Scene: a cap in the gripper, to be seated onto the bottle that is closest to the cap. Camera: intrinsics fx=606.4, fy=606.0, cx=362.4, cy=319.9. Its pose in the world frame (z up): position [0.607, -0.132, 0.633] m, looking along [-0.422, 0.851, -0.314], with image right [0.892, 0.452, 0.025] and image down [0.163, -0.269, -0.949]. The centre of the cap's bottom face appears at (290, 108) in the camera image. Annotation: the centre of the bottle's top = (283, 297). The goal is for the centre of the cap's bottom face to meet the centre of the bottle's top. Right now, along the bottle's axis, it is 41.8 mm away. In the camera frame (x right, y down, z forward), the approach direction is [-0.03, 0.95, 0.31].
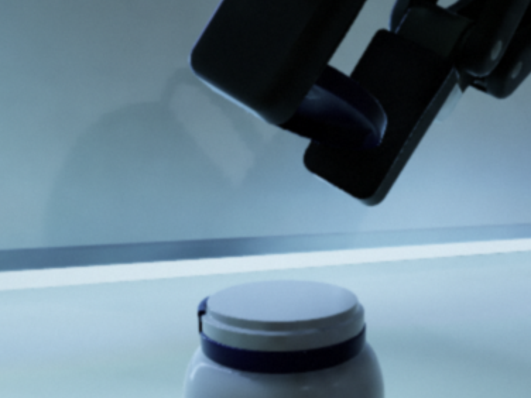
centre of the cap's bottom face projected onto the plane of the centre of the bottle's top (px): (292, 302)
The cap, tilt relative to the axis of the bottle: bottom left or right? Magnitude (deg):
left, 21 deg
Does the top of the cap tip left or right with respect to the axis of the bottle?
right
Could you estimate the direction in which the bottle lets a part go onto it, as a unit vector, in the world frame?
[0.00, 0.00, -1.00]
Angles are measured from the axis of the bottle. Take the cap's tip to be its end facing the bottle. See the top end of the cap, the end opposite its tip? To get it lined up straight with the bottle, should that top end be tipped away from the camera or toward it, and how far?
Toward the camera, 17 degrees.
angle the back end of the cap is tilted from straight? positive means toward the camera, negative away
-17°
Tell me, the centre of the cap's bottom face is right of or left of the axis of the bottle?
right
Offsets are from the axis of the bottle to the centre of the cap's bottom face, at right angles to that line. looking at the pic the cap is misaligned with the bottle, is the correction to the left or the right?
to the left
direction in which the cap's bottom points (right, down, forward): [-0.34, 0.94, -0.02]
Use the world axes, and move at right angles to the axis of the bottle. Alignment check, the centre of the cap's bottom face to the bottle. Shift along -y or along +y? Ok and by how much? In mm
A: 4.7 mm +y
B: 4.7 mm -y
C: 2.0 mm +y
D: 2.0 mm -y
C
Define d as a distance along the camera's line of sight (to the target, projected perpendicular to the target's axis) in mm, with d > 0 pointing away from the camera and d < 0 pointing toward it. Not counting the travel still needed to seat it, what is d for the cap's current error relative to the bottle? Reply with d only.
-3.7
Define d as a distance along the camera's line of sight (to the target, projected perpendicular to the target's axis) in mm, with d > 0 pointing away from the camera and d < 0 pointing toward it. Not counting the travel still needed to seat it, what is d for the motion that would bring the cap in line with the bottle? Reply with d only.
3.7
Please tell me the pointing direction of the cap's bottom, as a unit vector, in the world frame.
[-0.15, -0.42, -0.89]
